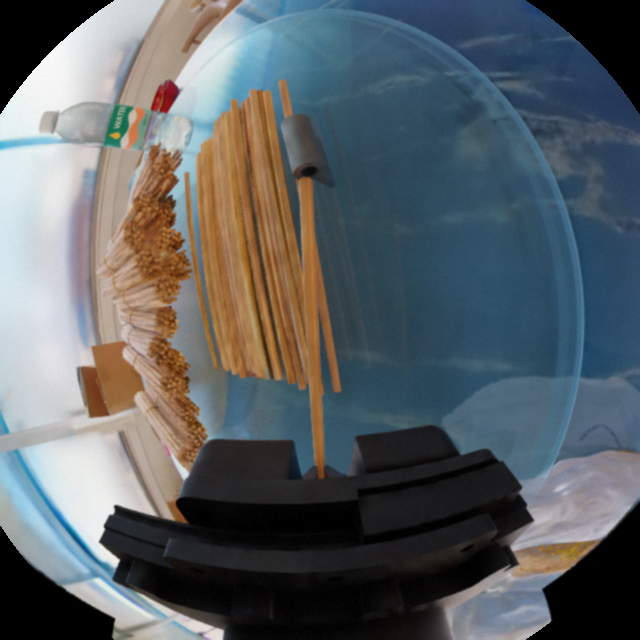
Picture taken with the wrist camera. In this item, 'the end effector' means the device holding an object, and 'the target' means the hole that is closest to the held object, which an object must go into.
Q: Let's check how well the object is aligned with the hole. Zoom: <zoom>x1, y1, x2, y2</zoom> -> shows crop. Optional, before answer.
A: <zoom>250, 140, 350, 240</zoom>
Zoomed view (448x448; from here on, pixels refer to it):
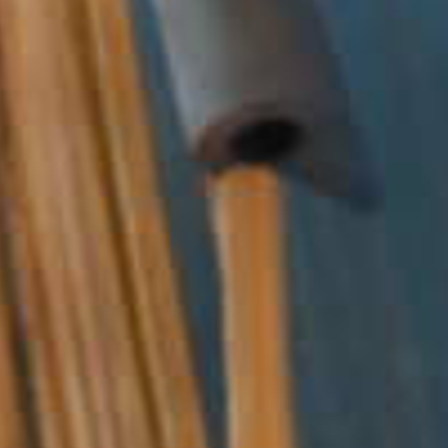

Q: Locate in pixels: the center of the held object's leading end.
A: (249, 177)

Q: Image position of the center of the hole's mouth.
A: (265, 141)

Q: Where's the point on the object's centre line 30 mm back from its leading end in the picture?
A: (258, 406)

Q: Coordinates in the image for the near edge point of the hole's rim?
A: (260, 120)

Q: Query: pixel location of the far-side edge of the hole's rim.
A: (270, 161)

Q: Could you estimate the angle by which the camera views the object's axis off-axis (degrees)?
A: 64°

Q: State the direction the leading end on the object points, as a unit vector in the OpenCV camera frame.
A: [-0.05, -1.00, -0.08]

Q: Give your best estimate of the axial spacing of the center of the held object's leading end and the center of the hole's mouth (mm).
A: 3 mm

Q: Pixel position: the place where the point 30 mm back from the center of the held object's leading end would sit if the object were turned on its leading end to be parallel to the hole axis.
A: (305, 391)

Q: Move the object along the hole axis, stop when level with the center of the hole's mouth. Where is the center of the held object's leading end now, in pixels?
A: (243, 155)

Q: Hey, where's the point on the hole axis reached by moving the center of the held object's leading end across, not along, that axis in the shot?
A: (271, 163)

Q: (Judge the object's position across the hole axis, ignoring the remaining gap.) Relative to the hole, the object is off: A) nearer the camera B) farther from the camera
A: B

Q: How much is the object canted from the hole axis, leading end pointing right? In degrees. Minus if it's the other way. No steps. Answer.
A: 11

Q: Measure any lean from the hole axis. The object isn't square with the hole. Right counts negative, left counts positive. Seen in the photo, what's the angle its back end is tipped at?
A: 11°

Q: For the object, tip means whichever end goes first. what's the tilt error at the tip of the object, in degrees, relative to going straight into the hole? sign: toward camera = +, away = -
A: +5°

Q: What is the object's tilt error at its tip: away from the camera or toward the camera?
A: The tip is off by 5° toward the camera.
